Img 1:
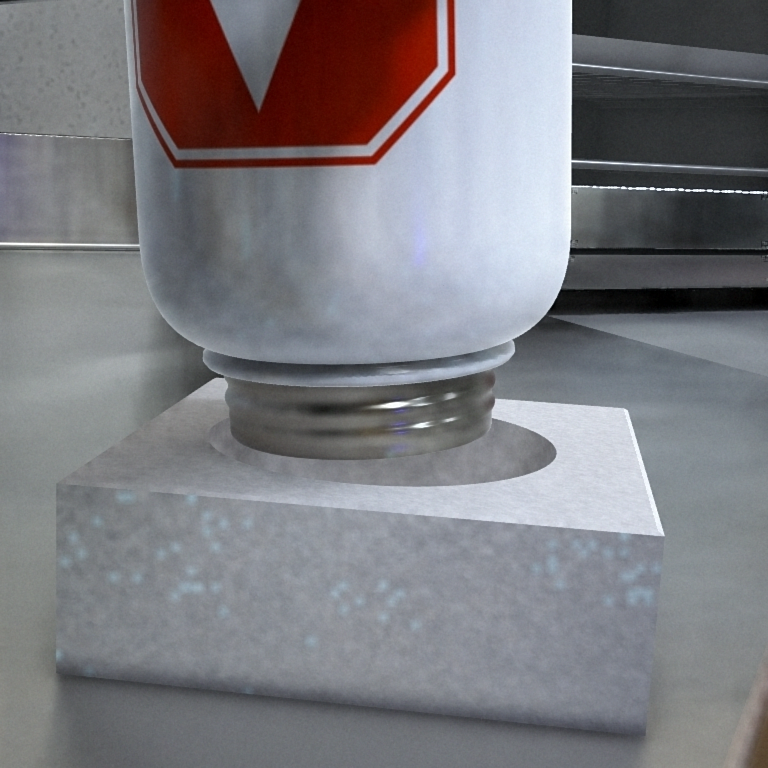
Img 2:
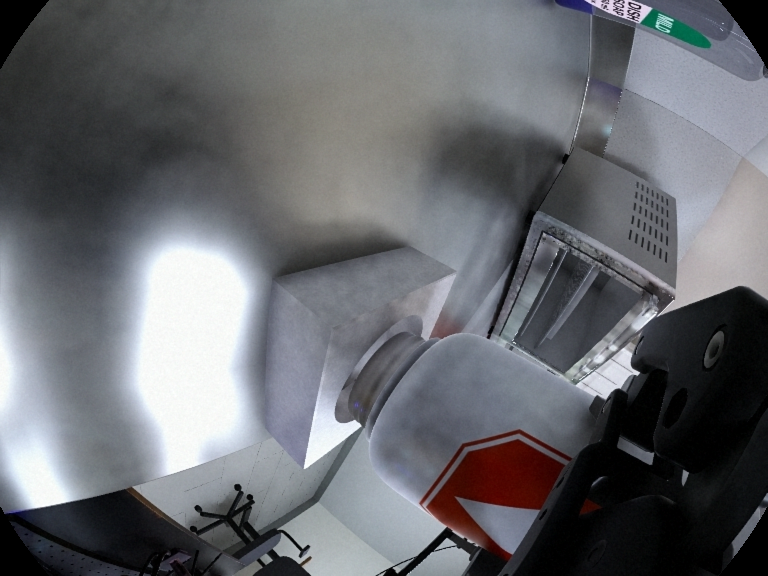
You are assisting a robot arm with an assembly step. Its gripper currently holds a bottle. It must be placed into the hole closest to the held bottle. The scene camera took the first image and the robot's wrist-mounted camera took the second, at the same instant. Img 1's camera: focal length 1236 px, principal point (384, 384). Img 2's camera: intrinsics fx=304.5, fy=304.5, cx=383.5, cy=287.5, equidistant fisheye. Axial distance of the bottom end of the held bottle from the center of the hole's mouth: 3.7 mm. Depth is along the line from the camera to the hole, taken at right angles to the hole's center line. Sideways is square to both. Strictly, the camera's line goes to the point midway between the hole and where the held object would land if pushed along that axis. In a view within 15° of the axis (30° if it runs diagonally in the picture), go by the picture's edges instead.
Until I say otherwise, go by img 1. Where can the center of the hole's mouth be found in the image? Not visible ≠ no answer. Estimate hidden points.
(382, 438)
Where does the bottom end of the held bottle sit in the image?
(361, 427)
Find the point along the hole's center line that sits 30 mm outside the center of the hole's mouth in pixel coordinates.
(389, 306)
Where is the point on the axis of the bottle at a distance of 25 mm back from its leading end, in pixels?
(358, 314)
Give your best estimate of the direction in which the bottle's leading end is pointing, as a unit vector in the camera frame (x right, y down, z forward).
[0.03, 0.98, 0.20]
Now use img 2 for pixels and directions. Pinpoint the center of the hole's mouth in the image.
(382, 372)
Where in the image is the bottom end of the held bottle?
(383, 375)
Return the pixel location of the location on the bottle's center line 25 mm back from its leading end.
(419, 400)
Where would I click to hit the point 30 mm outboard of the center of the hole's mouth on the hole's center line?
(423, 402)
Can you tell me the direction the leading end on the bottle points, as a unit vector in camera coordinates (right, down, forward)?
[-0.77, -0.42, 0.49]
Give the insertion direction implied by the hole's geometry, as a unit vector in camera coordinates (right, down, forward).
[-0.76, -0.48, 0.44]
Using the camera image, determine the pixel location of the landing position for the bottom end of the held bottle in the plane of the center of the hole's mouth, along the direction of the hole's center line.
(378, 371)
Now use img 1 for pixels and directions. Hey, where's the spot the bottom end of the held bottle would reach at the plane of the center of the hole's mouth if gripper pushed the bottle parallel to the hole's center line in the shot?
(360, 443)
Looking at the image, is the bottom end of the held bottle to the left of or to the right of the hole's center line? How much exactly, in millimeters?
left, 4.8 mm
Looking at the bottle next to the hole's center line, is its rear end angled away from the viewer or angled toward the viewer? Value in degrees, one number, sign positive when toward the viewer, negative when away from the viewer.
0.4
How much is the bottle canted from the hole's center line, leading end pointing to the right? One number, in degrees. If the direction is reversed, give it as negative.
4.3
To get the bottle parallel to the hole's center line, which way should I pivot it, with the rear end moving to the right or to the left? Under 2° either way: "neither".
right
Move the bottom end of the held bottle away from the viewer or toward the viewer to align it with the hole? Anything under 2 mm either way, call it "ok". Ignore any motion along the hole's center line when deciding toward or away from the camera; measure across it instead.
away
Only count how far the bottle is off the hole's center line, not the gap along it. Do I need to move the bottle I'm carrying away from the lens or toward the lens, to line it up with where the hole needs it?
I need to move it away from the lens.
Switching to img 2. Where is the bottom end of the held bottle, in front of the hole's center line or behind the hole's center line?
in front
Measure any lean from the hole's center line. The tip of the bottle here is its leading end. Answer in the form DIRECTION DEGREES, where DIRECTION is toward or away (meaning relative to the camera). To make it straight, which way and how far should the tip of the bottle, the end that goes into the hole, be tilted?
toward 3.7
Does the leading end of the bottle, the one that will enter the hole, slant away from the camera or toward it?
away
